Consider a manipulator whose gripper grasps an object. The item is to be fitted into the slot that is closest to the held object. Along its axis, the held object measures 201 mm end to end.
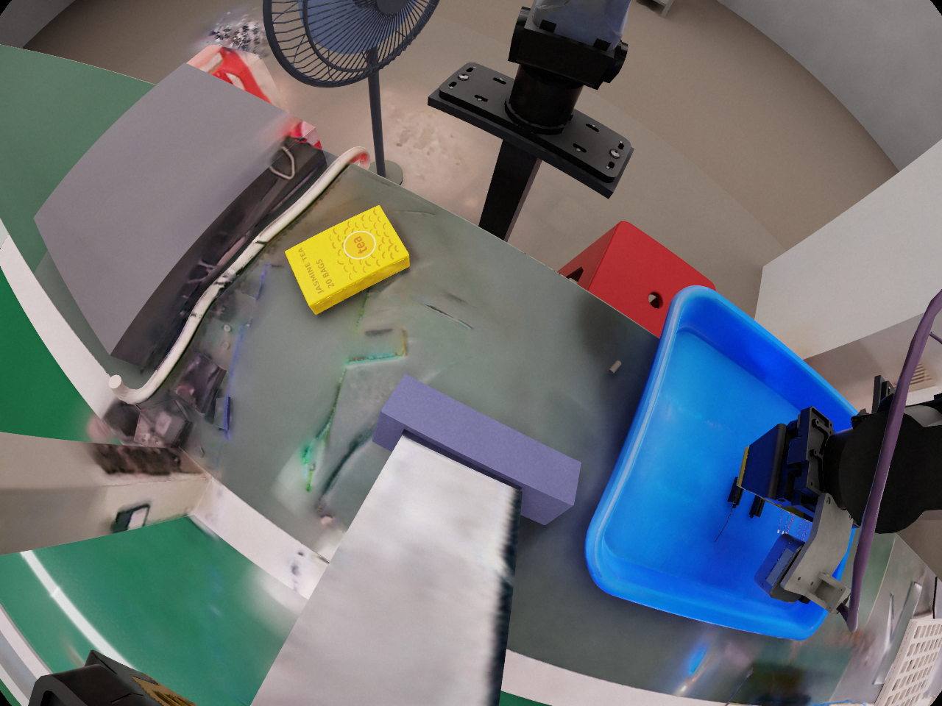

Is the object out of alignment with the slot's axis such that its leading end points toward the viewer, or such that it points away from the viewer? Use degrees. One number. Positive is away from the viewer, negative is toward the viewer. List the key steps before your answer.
If it were straight, the object would be seen about 58° from end-on
It's seen about 38° from end-on
Its rear end leans 58 - 38 = 20° toward the viewer, so its leading end points away from the viewer
Answer: 20
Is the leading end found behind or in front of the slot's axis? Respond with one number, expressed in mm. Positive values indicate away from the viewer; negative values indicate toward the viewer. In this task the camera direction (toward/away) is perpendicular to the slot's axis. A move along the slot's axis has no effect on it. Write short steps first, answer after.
Leading end at [461, 467], slot at [462, 461]
Gap along the axis ≈ 4.1 mm
Pushed straight in, it lands at [463, 462]
Its miss has a component of 0.1 px away from the viewer
Scale that way ≈ 0.92 px/mm
Offset = 0.1 / 0.92 = 0.1 mm
Answer: 0.1
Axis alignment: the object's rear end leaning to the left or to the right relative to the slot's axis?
Right
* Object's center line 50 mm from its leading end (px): [443, 527]
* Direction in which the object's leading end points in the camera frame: [0.16, -0.35, 0.92]
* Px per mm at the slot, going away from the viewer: 0.9
